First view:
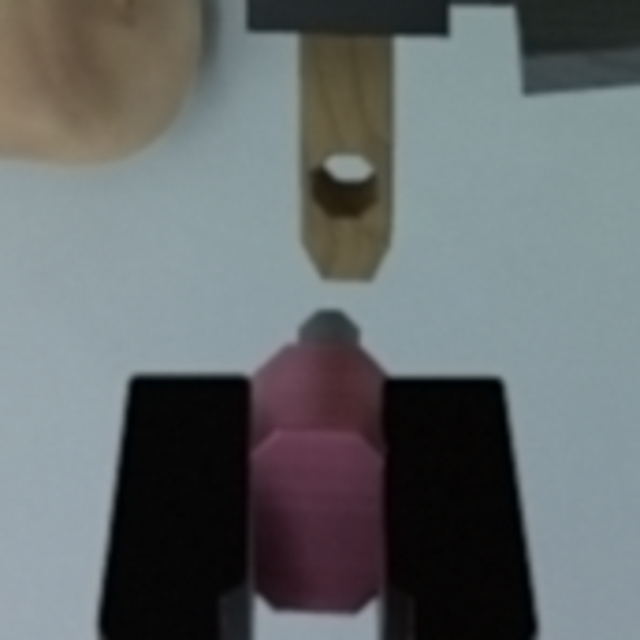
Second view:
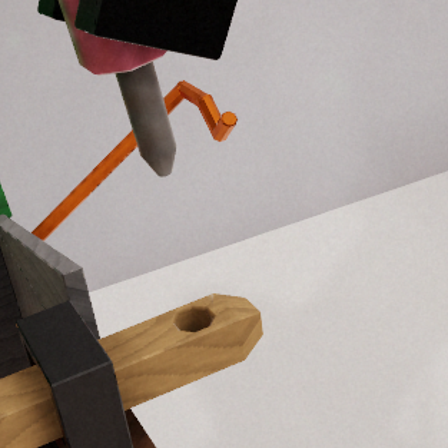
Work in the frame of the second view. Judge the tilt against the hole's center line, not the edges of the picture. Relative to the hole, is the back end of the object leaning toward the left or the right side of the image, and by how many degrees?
Toward the left side, 6 degrees
